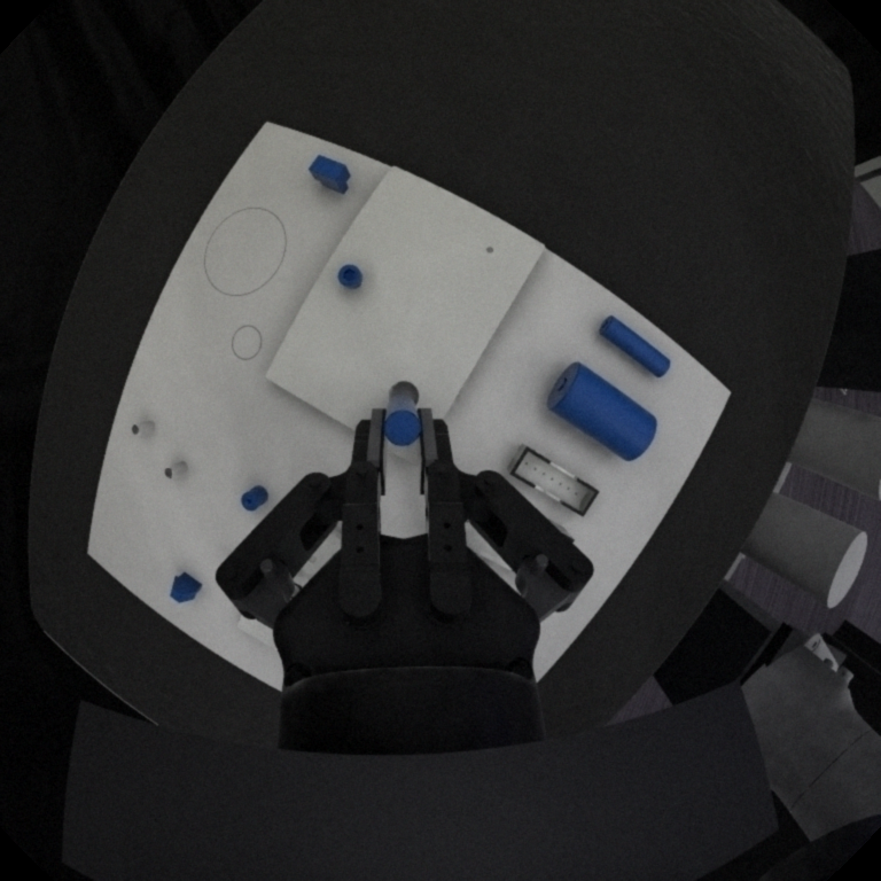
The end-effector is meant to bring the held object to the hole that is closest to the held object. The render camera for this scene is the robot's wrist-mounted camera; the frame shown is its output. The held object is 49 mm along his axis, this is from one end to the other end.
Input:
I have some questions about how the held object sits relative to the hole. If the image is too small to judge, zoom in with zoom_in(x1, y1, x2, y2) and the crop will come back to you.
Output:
zoom_in(360, 360, 480, 480)
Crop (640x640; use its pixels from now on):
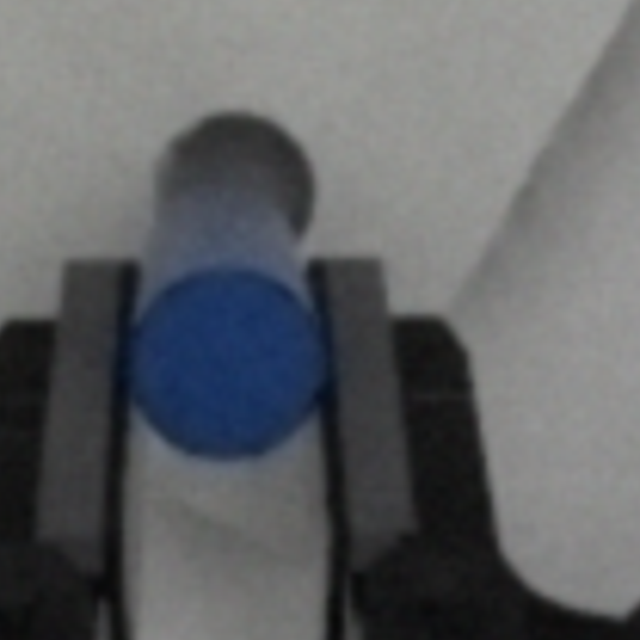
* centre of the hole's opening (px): [232, 194]
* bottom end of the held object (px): [219, 261]
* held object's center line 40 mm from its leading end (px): [225, 344]
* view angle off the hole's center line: 6°

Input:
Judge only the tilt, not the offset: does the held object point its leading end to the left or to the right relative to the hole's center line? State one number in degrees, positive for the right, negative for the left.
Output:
-6

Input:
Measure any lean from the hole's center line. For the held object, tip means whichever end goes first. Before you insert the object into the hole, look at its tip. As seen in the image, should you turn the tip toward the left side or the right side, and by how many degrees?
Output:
The right side, 6 degrees

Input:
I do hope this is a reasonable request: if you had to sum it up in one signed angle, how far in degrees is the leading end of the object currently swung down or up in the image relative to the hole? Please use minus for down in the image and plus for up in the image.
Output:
+6°

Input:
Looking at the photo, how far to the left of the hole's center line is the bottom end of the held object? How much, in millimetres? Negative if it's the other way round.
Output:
0.9

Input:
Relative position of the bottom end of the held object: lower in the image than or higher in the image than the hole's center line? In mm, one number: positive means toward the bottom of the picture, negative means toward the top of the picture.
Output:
6.6

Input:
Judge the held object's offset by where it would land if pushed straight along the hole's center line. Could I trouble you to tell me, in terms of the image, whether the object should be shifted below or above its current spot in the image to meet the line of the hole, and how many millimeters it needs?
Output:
Above, 6.6 mm
